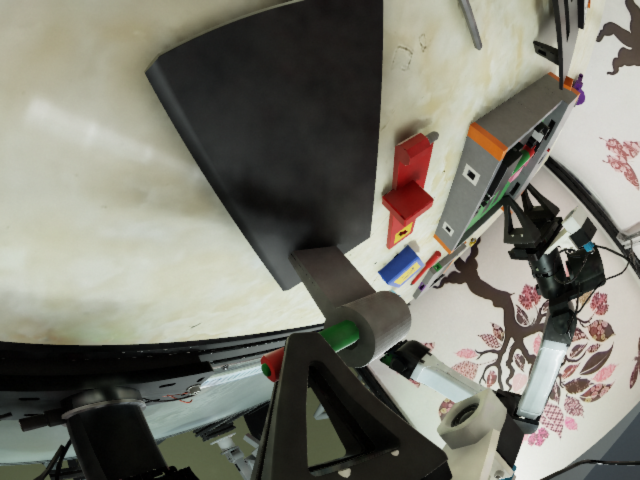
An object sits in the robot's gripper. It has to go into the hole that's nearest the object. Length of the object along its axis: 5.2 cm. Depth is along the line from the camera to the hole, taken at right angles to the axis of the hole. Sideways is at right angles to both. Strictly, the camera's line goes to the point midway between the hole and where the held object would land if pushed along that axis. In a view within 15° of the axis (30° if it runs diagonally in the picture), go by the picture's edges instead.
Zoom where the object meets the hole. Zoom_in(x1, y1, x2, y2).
zoom_in(300, 290, 400, 390)
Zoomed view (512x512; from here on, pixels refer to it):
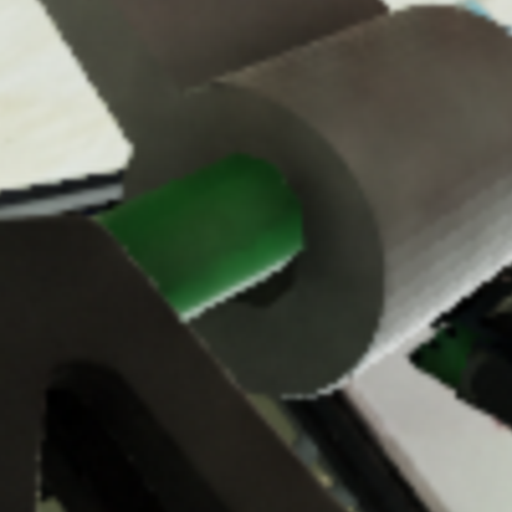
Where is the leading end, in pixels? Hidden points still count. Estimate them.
(262, 208)
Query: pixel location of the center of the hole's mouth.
(244, 248)
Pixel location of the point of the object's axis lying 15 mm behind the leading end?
(152, 263)
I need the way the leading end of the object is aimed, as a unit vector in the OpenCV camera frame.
[0.76, -0.14, 0.63]
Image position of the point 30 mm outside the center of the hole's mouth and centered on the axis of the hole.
(38, 349)
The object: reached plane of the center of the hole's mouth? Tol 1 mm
Yes
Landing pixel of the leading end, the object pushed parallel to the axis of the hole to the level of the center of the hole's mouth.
(267, 205)
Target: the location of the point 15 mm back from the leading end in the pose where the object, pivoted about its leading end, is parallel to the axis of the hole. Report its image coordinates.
(166, 255)
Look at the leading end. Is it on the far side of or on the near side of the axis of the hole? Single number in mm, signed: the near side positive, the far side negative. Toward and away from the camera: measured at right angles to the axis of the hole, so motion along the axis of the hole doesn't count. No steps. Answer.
+5.6
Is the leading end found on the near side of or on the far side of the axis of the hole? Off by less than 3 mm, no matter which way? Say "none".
Near side
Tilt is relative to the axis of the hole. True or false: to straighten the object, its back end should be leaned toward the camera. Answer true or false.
true
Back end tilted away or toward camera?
away
